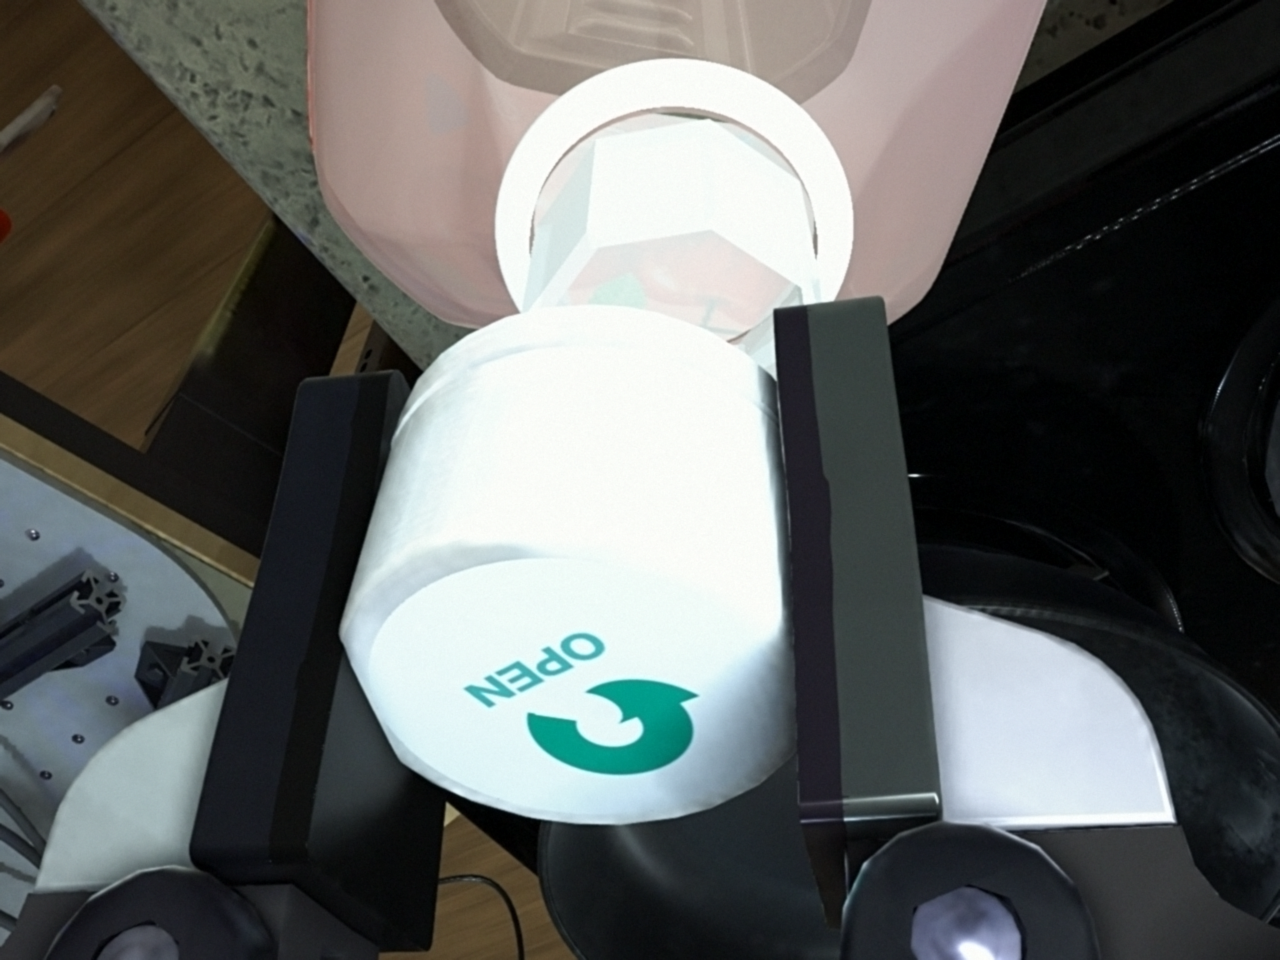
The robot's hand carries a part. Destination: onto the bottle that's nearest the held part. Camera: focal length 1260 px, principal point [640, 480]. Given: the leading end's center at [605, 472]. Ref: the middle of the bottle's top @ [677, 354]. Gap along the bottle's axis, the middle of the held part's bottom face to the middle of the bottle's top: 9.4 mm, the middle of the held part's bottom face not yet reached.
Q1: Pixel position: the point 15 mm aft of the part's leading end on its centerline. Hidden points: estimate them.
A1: [589, 621]
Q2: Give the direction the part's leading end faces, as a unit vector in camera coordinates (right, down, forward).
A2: [0.05, -0.67, 0.74]
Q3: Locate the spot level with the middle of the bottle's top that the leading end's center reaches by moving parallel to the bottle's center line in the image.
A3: [609, 402]
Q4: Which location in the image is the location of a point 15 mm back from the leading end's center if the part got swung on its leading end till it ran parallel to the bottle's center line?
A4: [596, 610]
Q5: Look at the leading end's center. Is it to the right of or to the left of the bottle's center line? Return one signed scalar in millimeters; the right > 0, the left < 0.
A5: -5.3
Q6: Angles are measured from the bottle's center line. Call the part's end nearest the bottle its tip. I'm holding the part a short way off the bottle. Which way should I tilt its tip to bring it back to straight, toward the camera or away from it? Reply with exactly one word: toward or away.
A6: away
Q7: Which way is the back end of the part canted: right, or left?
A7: It's canted left.
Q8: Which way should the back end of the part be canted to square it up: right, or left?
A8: It should be canted right.
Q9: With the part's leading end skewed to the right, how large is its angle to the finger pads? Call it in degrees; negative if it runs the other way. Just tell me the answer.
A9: 0
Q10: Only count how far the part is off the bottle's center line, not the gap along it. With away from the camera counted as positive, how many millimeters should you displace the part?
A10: -4.8 mm
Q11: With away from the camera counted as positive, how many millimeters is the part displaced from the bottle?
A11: 4.8 mm
